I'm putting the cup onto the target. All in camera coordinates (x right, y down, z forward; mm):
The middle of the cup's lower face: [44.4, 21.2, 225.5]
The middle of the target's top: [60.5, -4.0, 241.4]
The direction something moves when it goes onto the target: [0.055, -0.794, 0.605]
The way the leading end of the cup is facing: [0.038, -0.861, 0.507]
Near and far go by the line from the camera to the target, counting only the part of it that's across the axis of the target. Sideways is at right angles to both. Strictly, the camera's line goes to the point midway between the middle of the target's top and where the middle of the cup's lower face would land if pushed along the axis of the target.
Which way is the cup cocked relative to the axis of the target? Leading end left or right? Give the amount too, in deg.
0.6° right
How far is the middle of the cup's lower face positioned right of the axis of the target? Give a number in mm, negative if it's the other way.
-14.7
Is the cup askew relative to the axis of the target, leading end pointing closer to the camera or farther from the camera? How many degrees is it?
6.8° closer
